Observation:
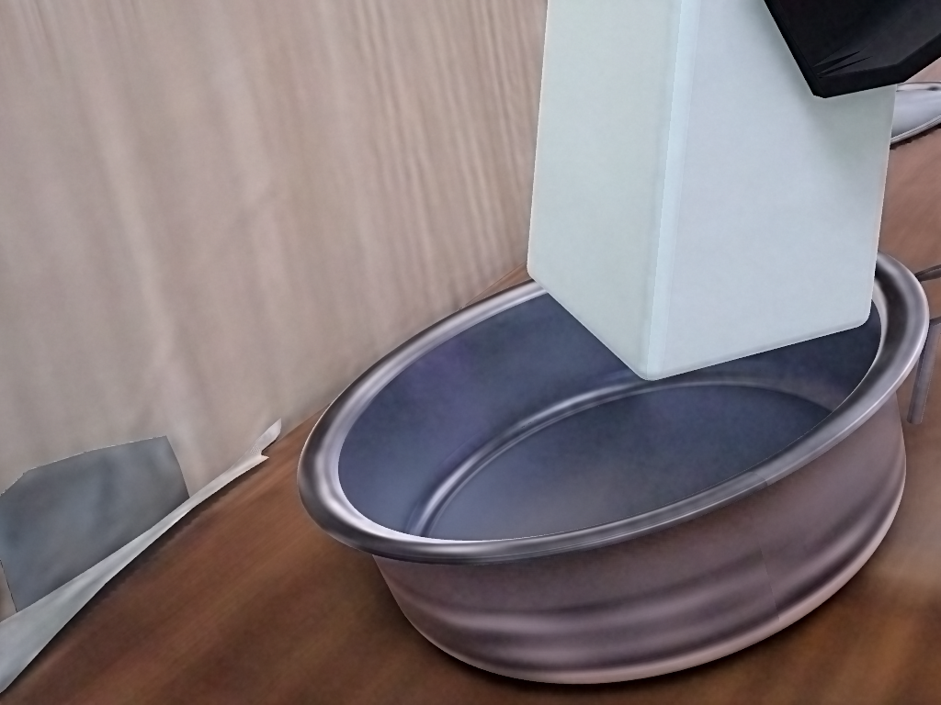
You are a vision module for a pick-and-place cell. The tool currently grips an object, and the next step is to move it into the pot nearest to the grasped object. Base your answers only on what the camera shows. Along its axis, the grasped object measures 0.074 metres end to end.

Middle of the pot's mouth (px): (583, 356)
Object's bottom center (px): (685, 300)
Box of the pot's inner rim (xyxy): [318, 237, 897, 539]
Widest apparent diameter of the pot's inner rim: 602 px
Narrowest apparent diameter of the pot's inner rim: 249 px
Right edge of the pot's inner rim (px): (875, 268)
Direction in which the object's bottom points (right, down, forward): [0.04, 0.86, 0.51]
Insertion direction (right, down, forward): [0.34, 0.87, 0.35]
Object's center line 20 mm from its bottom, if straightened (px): (646, 163)
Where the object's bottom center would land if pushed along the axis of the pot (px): (705, 371)
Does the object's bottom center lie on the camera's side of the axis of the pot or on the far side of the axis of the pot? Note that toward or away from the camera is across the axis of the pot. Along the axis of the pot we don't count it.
Camera's side
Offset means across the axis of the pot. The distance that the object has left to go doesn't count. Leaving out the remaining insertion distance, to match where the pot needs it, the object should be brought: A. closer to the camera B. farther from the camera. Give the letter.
B
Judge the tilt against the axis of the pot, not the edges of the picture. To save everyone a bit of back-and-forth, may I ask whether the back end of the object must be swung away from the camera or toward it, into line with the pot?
Away
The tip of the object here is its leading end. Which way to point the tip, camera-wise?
Toward the camera.
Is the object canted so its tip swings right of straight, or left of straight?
Left
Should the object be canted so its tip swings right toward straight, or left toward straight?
Right
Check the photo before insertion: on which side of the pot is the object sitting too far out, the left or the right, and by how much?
The right, 16.8 mm
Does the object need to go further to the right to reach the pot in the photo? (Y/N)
N
